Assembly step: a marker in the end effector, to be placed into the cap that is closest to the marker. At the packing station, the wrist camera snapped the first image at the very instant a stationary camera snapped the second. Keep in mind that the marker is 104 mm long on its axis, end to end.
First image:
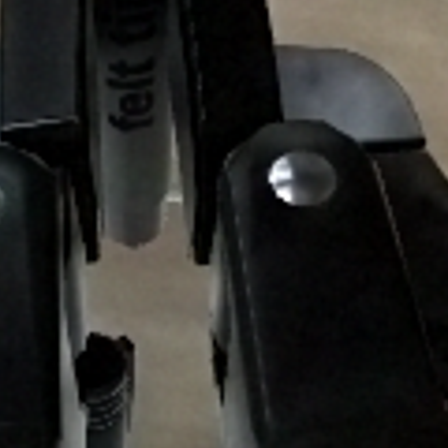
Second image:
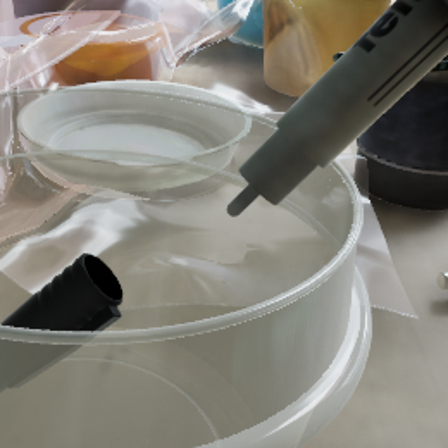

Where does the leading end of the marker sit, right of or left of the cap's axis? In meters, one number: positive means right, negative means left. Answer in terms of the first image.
0.0076

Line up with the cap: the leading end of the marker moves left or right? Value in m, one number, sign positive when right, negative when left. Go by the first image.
-0.0076

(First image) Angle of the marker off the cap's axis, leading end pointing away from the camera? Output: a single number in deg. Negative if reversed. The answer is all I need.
6.6

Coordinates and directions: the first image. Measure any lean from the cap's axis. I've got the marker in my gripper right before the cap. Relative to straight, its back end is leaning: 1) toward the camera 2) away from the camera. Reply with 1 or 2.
1

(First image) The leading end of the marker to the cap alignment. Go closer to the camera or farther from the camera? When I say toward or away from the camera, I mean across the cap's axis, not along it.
closer
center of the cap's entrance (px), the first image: (90, 361)
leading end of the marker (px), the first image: (134, 246)
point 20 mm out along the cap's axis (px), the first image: (85, 290)
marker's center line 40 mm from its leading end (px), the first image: (128, 62)
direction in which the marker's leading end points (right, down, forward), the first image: [-0.04, 0.58, 0.81]
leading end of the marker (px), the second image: (228, 214)
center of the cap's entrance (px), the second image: (103, 277)
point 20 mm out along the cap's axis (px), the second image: (179, 215)
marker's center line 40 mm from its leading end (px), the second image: (408, 39)
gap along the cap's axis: 0.0284 m
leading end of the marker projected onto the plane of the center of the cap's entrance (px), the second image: (111, 306)
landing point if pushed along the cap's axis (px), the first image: (135, 352)
